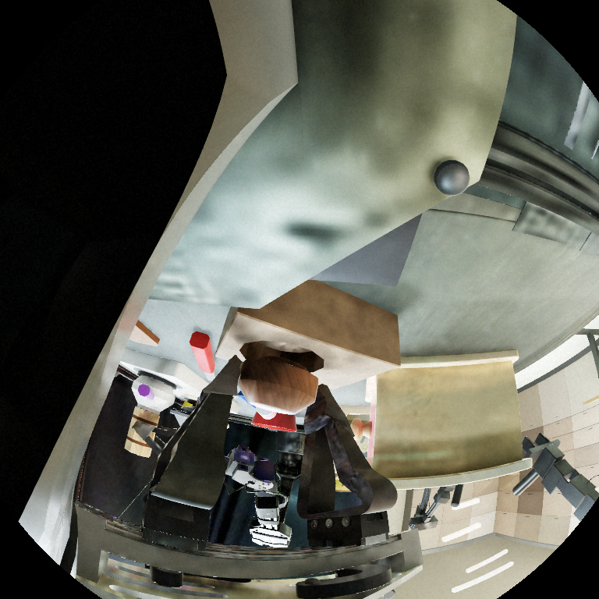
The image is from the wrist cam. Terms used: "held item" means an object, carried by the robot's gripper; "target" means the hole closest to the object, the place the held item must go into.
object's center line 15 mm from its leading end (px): (275, 391)
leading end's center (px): (282, 365)
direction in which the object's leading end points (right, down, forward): [0.20, -0.81, 0.55]
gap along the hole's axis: 3.8 mm
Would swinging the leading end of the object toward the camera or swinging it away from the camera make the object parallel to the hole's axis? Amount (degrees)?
away, 1°
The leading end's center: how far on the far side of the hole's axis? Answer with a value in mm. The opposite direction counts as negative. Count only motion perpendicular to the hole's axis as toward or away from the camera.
-0.4
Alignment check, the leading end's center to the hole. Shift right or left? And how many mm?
left, 0.8 mm
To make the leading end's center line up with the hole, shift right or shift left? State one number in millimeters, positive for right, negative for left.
-0.8
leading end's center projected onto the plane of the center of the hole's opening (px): (283, 359)
